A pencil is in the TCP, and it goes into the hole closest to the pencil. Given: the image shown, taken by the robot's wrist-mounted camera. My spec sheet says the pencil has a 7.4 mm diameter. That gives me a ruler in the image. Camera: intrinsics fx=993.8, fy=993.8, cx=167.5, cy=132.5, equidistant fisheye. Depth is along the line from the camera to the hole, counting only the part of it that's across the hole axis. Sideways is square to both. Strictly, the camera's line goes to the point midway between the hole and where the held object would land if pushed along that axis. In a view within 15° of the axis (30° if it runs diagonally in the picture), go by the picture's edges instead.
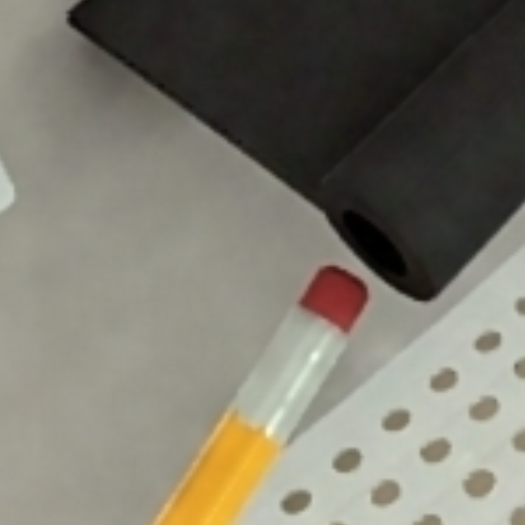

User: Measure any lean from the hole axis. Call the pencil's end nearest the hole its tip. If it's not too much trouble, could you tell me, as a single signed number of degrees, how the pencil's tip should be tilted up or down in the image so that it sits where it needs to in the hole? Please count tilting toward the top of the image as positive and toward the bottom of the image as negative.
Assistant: -14.5°

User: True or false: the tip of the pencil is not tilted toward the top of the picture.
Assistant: False

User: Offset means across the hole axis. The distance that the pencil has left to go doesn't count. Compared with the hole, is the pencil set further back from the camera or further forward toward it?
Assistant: Further back

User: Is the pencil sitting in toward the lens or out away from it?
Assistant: out

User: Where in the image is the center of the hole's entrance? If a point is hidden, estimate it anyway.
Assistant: (374, 243)

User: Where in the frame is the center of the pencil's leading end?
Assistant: (348, 276)

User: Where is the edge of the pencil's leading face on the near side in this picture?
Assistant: (353, 272)

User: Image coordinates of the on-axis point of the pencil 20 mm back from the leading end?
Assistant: (254, 429)

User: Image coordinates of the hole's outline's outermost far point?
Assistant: (365, 252)

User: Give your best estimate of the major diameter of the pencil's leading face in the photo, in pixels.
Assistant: 58

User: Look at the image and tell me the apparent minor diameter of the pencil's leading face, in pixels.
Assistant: 11

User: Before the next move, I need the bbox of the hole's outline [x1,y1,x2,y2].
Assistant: [342, 210, 407, 276]

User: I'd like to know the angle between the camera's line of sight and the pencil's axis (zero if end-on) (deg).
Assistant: 79.5

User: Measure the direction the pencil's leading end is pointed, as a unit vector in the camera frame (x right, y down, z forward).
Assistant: [0.54, -0.82, 0.21]

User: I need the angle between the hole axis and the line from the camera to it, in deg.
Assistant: 73.4

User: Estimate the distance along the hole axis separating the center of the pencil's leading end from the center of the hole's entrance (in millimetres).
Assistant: 3.3

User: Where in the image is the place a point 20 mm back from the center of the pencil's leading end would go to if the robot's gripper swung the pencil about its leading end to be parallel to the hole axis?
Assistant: (219, 400)

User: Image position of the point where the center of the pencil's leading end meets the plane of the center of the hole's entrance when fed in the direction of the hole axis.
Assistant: (369, 256)
